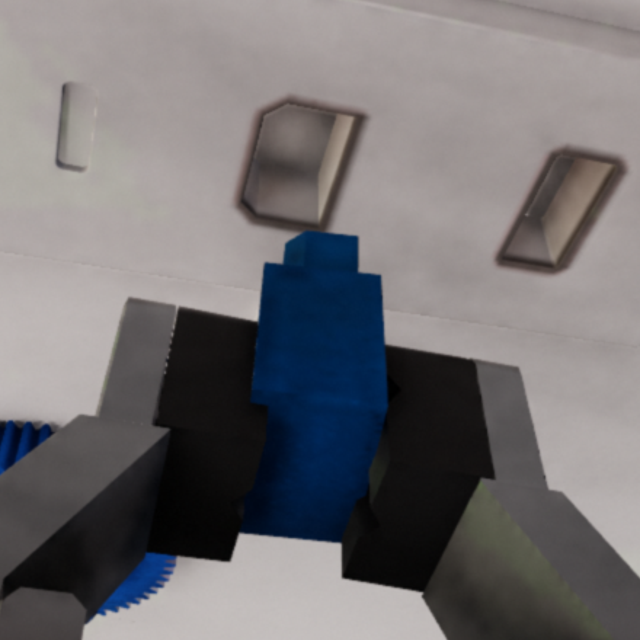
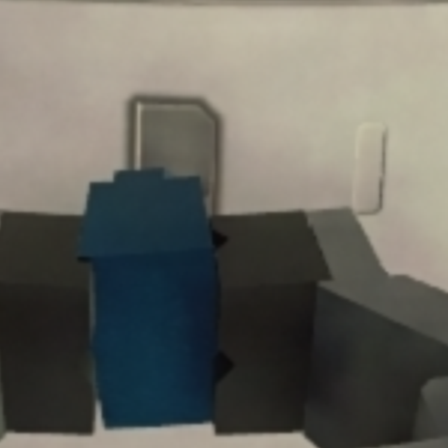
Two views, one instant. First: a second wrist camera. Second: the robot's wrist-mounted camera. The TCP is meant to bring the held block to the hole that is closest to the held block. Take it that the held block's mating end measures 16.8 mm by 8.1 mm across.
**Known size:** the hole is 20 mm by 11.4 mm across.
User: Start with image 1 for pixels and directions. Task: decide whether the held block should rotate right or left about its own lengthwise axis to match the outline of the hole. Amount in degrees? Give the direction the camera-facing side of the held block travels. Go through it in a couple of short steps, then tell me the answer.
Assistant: Across its leading end, its midline runs from x=279, y=284 to x=347, y=292
Matched to the hole, that would run from x=279, y=282 to x=346, y=295
So it's rolled about 6° left
=> Right, 6°
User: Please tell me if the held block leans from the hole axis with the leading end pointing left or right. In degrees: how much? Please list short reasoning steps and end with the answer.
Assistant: Leading end at x=313, y=288
20 mm back along its center line: x=308, y=423
If it were straight, that would be at x=316, y=436
The difference has a component of 8.4 px left
At about 10.1 px/mm, that's 8.4 / 10.1 = 0.8 mm
Its tail end leans asin(0.8 / 20) = 2° that way, so its leading end points right
=> Right, 2°
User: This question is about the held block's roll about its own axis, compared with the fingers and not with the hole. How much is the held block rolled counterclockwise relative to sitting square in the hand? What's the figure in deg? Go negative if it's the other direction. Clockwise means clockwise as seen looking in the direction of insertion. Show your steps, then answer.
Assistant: Across its leading end, its midline runs from x=279, y=284 to x=347, y=292
Square in the fingers, that would run from x=279, y=282 to x=347, y=294
So it's rolled about 5° counterclockwise
=> 5
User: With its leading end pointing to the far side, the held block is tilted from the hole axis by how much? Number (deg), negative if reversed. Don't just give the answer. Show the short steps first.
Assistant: If it were straight, the held block would be seen about 47° from end-on
It's seen about 41° from end-on
Its tail end leans 47 - 41 = 6° to the near side, so its leading end points to the far side
=> 6
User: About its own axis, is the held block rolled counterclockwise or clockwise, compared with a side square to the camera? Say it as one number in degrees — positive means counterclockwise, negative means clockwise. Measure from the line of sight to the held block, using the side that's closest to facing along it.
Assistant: -6
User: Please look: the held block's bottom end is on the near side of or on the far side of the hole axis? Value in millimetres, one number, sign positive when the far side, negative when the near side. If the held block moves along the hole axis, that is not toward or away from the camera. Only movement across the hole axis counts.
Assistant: -0.6
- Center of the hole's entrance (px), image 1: x=295, y=169
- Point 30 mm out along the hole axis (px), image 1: x=296, y=347
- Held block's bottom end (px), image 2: x=153, y=229
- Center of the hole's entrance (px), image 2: x=174, y=170
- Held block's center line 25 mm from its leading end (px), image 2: x=156, y=342
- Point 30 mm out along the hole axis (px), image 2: x=166, y=247
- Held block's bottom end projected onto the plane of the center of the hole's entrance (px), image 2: x=161, y=176
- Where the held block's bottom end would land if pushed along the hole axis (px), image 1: x=310, y=165
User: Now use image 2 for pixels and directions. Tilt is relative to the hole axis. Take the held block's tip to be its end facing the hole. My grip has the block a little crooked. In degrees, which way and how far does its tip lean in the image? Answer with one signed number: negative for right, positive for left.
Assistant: 4°
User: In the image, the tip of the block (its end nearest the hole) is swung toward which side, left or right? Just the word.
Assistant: left
